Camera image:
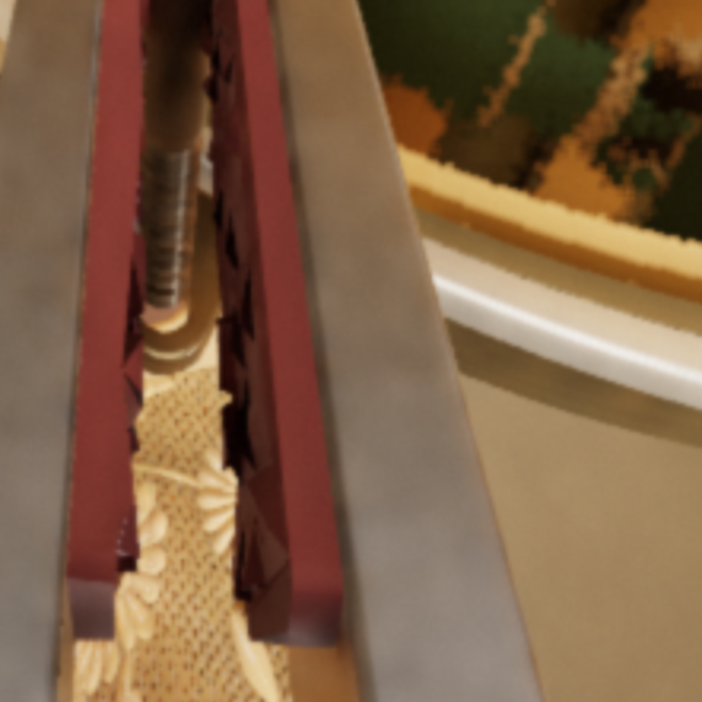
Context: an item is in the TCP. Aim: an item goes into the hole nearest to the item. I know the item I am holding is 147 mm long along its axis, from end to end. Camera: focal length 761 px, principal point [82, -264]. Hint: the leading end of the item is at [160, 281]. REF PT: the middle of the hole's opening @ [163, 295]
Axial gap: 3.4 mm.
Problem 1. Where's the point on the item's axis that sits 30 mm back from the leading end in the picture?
[172, 93]

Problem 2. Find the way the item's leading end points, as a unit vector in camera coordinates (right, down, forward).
[0.01, 0.90, 0.43]

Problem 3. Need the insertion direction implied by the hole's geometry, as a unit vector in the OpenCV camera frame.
[-0.06, 0.85, 0.52]

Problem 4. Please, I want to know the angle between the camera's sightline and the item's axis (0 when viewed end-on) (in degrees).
29.0°

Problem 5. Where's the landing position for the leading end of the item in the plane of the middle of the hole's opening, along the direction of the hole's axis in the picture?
[157, 295]

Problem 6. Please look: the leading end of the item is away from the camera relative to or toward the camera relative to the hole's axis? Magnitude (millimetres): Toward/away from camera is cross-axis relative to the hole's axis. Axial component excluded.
toward, 0.3 mm

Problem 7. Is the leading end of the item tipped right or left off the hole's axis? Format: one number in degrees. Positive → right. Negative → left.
5.3

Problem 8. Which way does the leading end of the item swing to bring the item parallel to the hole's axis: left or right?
left

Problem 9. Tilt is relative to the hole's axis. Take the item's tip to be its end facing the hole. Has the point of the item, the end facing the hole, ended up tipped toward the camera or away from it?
Toward the camera

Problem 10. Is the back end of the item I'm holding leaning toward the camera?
No.

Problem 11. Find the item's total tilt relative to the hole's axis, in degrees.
6.9°
